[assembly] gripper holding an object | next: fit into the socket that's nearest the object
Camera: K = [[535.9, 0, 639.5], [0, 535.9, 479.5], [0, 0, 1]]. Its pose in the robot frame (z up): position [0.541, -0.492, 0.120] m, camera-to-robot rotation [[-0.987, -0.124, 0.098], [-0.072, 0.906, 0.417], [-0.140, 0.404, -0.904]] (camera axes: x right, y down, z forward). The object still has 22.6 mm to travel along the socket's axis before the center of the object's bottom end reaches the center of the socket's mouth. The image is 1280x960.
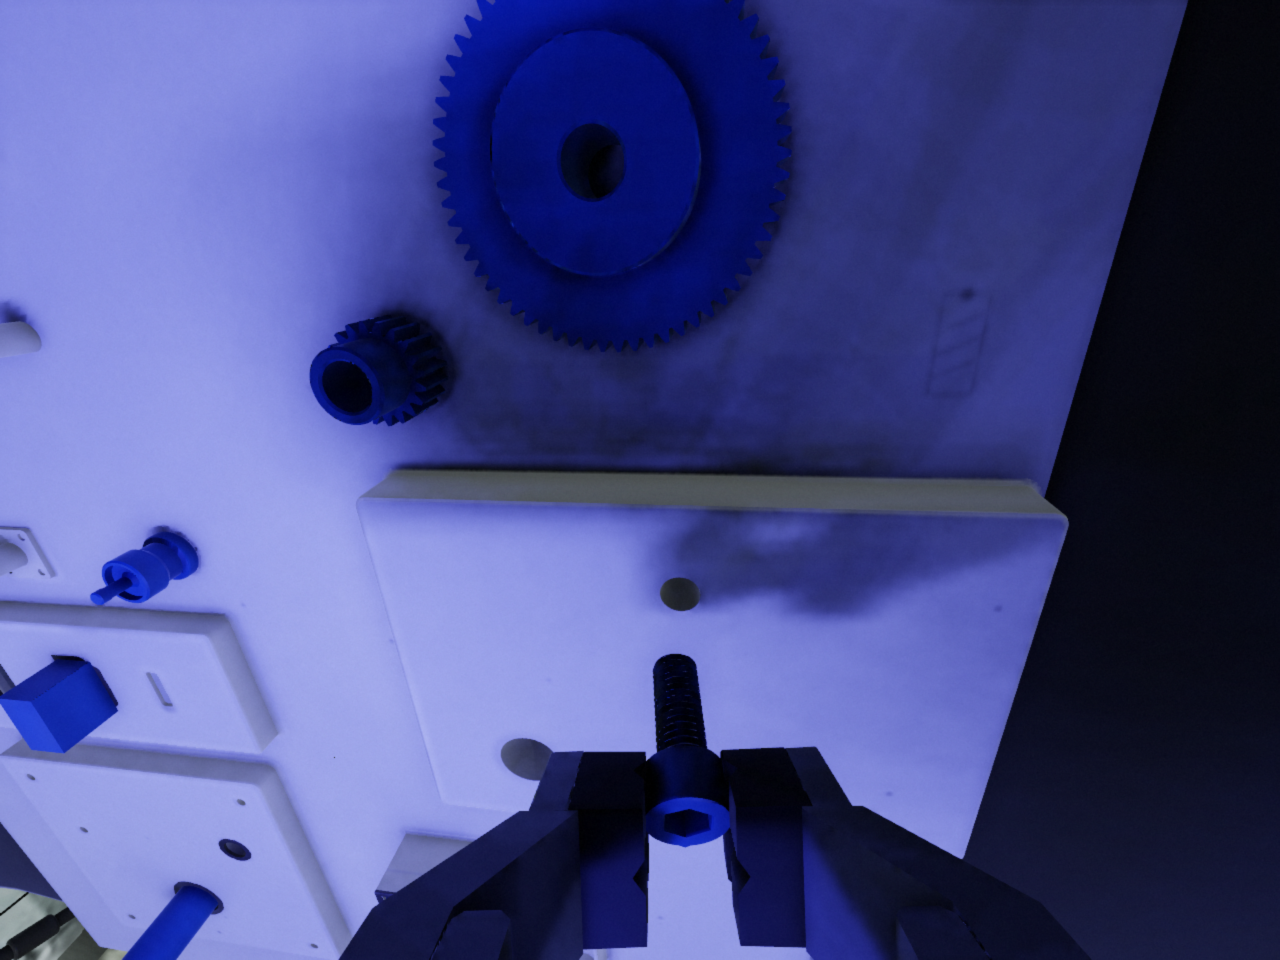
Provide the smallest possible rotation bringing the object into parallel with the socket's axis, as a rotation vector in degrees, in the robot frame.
[5, 9, 0]
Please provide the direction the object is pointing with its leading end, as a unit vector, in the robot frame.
[0.15, -0.09, -0.98]
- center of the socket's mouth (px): [680, 594]
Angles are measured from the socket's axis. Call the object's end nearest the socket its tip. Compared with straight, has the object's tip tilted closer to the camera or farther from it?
Closer to the camera.
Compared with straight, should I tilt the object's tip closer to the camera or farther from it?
Farther from the camera.
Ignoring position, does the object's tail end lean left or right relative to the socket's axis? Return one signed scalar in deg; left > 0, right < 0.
-9
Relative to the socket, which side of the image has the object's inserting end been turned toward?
Left
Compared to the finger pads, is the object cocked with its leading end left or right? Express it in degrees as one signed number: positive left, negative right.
1
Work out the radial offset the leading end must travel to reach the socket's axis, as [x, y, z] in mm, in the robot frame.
[0.6, 0.0, 0.0]
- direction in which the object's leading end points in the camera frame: [0.00, -0.50, 0.87]
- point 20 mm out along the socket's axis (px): [672, 656]
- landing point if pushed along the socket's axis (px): [682, 595]
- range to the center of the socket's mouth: 12.5 cm
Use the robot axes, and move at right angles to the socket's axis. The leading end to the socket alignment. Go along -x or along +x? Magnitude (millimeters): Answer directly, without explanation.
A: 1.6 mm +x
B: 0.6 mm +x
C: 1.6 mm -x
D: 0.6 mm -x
B
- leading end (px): [674, 666]
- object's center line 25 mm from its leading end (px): [684, 801]
